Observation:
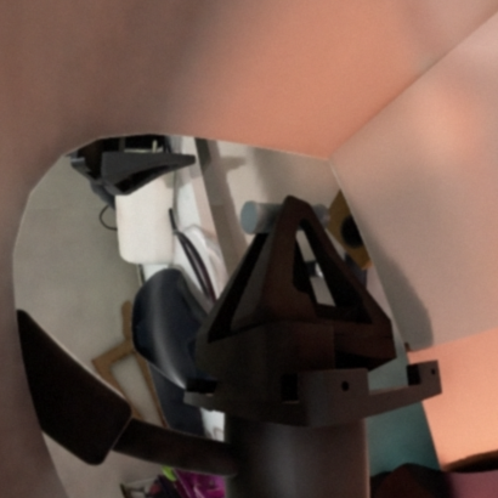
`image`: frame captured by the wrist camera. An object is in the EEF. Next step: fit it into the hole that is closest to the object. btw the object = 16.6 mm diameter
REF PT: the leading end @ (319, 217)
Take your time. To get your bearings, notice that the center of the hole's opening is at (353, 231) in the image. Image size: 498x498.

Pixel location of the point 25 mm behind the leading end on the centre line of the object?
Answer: (288, 217)
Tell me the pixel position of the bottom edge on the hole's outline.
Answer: (354, 245)
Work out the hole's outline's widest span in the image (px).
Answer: 28 px
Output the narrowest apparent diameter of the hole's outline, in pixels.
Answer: 22 px
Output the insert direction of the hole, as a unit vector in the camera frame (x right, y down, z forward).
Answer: [0.76, -0.03, 0.64]
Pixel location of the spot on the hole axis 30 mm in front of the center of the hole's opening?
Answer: (323, 235)
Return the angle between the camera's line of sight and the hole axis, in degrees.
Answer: 37°
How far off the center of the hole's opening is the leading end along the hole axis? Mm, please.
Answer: 31.0 mm
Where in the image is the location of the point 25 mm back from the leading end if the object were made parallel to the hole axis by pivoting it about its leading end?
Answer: (287, 219)
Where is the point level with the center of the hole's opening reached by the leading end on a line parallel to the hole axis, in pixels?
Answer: (351, 215)
